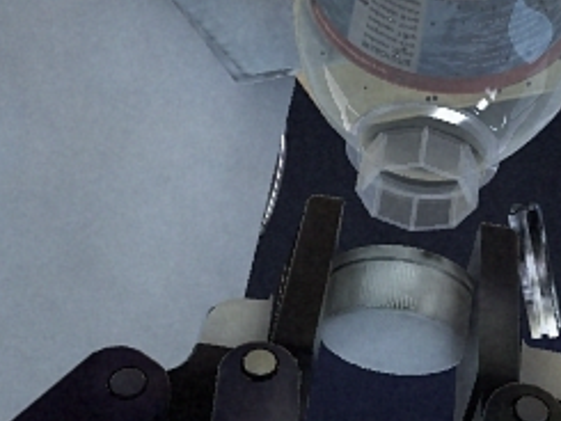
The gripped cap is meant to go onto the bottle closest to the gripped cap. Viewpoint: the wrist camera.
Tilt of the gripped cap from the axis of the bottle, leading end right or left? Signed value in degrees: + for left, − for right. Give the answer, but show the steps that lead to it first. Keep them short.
Leading end at [400, 285]
10 mm back along its center line: [394, 333]
If it were straight, that would be at [394, 333]
The difference has a component of 0.1 px left
At about 5.55 px/mm, that's 0.1 / 5.55 = 0.0 mm
Its tail end leans asin(0.0 / 10) = 0° that way
Answer: 0
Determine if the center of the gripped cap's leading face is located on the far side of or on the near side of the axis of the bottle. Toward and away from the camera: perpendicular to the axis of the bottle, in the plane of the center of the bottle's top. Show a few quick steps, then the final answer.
Leading end at [400, 285], bottle at [416, 198]
Gap along the axis ≈ 16.4 mm
Pushed straight on, it lands at [411, 212]
Its miss has a component of 14.7 px to the far side
Scale that way ≈ 2.89 px/mm
Offset = 14.7 / 2.89 = 5.1 mm
Answer: far side
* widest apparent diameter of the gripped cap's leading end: 154 px
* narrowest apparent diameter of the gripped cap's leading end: 75 px
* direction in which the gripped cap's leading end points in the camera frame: [0.13, -0.82, 0.56]
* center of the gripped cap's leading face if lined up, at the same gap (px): [406, 272]
